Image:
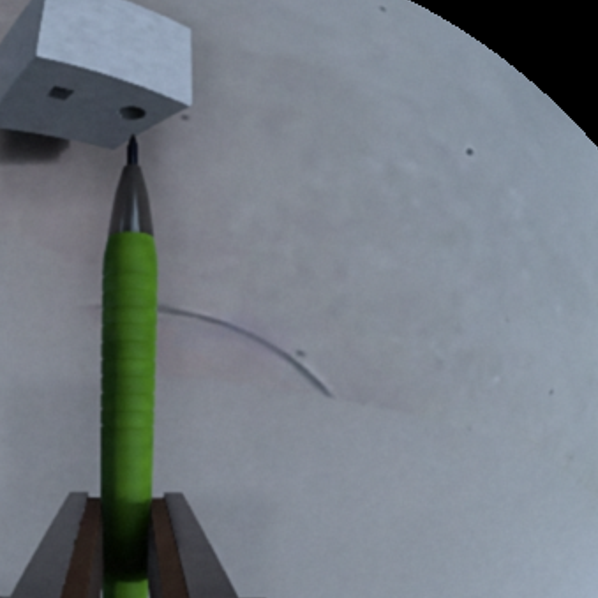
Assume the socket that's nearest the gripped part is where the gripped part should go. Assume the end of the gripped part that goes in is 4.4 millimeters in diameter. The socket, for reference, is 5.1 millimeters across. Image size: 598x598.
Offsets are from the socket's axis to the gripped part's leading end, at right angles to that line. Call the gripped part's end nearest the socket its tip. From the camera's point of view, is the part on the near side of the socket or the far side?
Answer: The far side.

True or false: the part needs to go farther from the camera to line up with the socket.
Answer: False
